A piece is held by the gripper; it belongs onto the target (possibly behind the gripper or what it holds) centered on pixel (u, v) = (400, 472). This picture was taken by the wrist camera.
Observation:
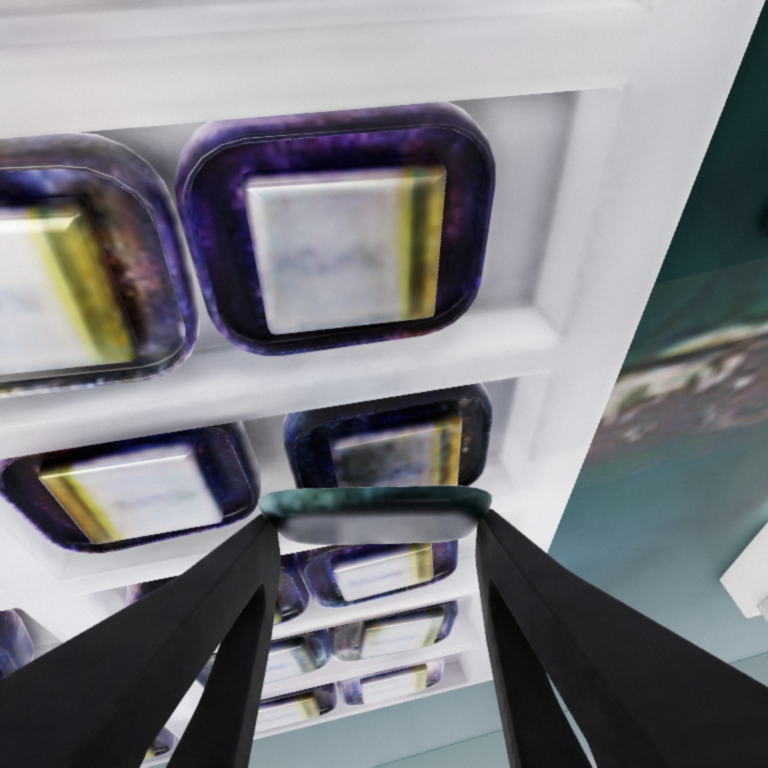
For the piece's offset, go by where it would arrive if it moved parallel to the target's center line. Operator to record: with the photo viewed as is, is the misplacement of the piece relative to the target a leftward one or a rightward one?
Leftward
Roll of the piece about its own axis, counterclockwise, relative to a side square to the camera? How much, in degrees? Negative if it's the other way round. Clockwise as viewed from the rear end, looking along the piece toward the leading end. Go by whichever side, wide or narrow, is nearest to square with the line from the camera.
1
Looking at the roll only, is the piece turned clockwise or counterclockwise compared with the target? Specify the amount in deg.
0°
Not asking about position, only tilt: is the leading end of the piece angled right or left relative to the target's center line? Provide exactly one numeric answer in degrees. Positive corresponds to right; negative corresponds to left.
13
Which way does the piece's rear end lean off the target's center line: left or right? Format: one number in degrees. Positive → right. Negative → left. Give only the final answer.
-13
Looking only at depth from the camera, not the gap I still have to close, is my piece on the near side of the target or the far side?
It's on the near side.
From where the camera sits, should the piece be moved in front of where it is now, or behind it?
behind
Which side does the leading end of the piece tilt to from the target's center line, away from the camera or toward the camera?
Toward
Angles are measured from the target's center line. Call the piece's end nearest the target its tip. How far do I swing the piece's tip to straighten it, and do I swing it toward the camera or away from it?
18°, away from the camera
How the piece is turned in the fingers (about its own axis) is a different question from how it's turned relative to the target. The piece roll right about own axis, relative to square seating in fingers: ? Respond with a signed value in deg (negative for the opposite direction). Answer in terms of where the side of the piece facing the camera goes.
0
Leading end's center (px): (376, 511)
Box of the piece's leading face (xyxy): [246, 483, 501, 532]
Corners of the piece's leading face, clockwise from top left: (246, 489), (501, 483), (472, 528), (284, 532)
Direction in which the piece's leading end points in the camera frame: [-0.02, -0.89, 0.45]
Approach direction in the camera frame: [-0.21, -0.68, 0.70]
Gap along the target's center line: 9.4 mm
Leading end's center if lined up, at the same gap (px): (411, 507)
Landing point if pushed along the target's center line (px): (368, 476)
